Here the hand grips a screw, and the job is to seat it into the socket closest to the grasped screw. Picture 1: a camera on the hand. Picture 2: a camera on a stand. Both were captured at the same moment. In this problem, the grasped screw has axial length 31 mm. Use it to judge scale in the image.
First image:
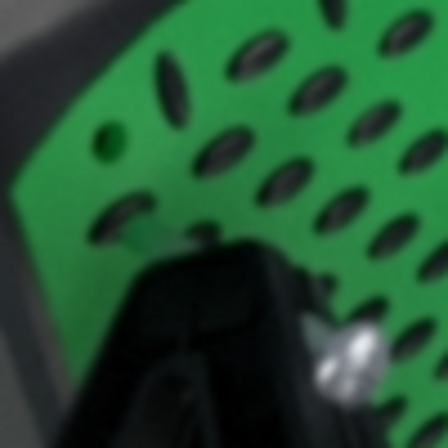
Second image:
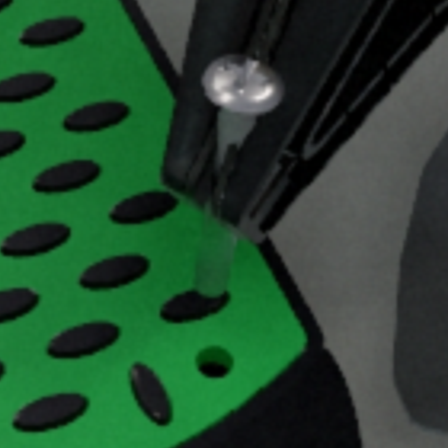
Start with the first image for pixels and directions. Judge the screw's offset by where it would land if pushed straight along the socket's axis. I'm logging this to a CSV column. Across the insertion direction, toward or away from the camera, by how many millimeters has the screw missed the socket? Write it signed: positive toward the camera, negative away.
-4

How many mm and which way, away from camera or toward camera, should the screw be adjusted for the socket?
4 mm toward the camera.
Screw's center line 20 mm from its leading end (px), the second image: (231, 155)
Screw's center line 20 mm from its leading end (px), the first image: (274, 318)

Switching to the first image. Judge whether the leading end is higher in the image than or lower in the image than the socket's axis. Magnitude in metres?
0.007 m lower
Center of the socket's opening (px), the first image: (109, 143)
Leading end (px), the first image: (138, 231)
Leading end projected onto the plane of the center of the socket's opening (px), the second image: (208, 307)
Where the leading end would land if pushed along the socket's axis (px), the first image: (109, 217)

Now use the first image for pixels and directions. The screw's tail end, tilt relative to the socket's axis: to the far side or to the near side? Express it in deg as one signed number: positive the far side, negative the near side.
-0.9
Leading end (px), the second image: (210, 283)
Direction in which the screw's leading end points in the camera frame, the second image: [-0.14, 0.57, 0.81]
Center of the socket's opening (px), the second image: (214, 361)

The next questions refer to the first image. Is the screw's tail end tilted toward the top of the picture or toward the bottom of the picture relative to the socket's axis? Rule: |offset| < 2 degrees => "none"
Down

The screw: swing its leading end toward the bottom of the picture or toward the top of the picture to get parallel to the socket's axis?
Down
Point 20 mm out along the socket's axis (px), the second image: (226, 252)
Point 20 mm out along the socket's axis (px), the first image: (253, 201)
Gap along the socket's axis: 0.005 m
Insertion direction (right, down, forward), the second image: [-0.09, 0.51, 0.86]
